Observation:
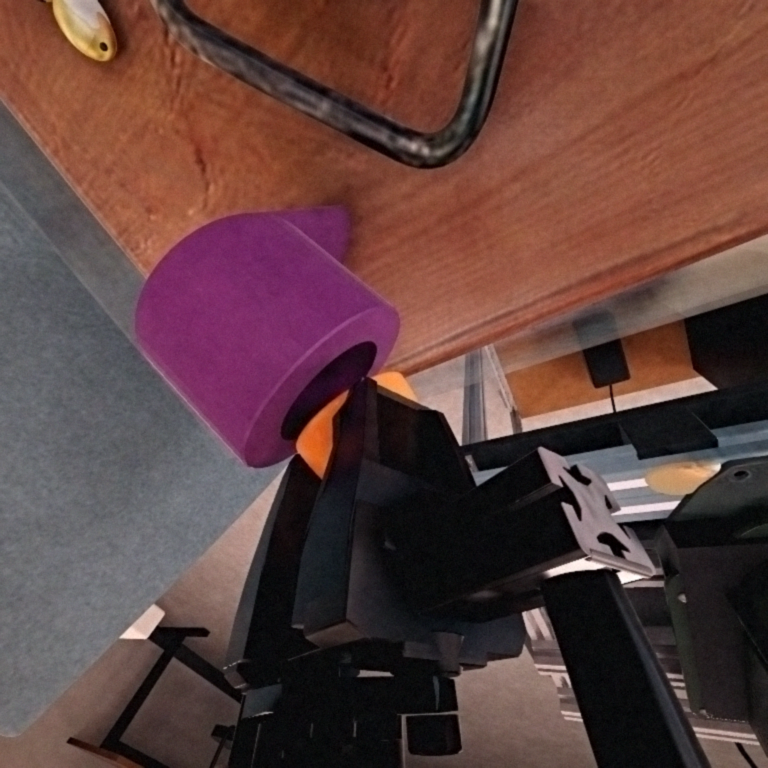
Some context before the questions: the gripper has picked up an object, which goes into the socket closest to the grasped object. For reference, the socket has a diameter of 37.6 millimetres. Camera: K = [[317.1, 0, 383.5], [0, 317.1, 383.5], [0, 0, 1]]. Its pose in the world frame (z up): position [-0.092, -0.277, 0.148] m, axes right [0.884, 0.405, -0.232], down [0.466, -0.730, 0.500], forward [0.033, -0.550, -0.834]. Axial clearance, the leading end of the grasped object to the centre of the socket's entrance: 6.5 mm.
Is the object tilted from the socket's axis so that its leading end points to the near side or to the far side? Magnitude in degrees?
4.9° to the far side

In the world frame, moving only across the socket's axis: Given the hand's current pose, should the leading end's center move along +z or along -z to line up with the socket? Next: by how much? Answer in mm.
2 mm +z

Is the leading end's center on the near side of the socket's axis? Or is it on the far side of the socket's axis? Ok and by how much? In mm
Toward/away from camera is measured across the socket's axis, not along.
3 mm to the far side

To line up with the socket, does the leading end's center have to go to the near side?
yes

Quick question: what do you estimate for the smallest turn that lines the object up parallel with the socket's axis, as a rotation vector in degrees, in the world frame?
[-1, 11, 4]

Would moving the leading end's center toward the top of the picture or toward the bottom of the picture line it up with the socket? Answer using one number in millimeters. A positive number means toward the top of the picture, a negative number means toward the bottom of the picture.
0

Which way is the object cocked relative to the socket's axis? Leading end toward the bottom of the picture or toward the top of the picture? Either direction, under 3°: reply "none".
up

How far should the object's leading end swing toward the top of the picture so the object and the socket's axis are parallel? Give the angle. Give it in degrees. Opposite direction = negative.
-10.3

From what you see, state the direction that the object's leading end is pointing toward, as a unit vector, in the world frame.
[-0.86, 0.14, -0.49]

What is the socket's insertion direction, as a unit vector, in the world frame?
[-0.94, 0.07, -0.32]
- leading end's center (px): (349, 409)
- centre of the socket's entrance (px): (332, 392)
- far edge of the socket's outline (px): (344, 403)
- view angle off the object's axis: 72.3°
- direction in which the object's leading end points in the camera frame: [-0.59, -0.75, 0.30]
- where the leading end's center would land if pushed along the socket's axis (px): (333, 394)
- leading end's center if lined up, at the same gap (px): (348, 407)
